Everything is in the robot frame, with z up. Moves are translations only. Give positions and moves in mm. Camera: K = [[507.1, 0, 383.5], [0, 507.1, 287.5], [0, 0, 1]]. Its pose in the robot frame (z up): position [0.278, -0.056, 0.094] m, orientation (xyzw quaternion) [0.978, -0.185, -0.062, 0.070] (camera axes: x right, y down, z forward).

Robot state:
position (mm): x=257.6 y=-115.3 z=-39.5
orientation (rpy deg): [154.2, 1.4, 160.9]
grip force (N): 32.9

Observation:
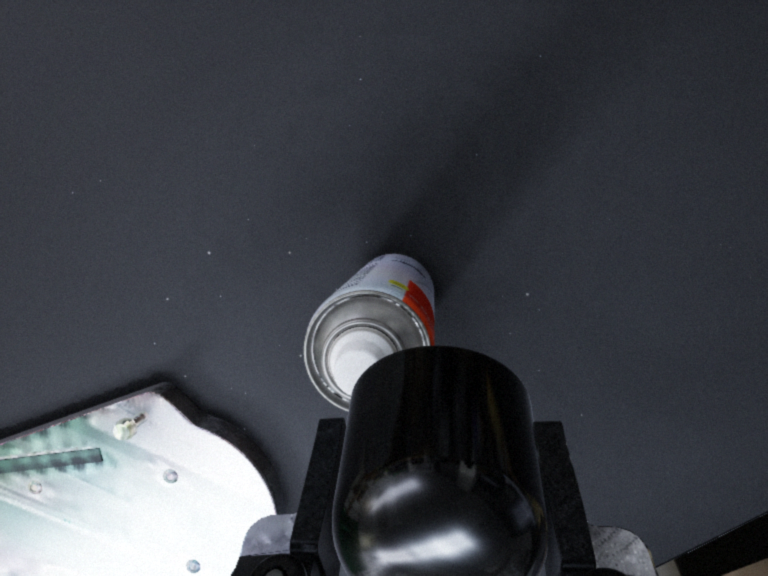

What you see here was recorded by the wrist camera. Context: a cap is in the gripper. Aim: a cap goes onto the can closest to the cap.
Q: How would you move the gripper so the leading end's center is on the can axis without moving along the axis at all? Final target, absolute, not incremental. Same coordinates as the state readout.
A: x=233.1 y=-102.2 z=-39.5
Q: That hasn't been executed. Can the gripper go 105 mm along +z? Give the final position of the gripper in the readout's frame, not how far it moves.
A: x=257.6 y=-115.3 z=65.5
